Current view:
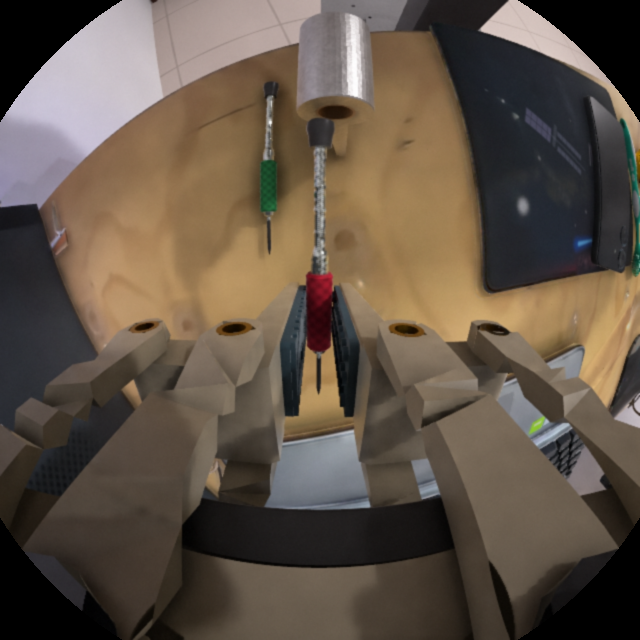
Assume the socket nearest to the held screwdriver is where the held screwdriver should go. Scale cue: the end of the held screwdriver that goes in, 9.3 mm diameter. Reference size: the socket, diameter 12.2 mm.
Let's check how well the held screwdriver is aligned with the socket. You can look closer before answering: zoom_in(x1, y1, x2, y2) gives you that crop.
zoom_in(210, 50, 370, 210)
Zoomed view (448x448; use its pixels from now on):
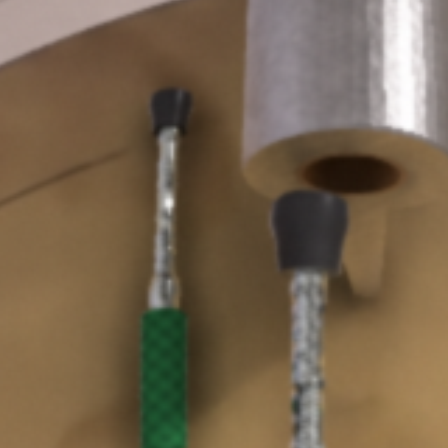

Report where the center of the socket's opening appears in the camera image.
(351, 175)

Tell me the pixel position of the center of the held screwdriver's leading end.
(309, 199)

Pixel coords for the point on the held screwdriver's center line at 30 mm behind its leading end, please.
(307, 432)

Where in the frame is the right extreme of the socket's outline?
(401, 177)

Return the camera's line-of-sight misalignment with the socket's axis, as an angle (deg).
65°

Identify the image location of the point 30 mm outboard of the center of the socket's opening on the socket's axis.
(350, 391)

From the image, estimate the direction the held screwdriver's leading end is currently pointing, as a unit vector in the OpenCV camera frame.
[0.01, -0.91, -0.41]

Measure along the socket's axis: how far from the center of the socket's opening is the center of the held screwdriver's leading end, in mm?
5.6 mm

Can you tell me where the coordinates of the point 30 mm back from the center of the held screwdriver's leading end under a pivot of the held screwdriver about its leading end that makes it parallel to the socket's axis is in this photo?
(307, 431)

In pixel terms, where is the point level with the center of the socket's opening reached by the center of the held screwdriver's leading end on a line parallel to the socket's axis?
(310, 161)

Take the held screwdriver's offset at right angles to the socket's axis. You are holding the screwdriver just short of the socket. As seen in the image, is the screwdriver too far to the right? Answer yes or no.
No

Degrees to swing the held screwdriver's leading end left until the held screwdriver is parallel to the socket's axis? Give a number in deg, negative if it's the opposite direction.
0

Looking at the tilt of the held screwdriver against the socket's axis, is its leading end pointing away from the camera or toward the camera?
toward

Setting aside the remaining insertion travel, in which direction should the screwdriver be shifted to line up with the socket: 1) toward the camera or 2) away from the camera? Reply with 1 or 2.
2

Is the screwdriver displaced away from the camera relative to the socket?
No
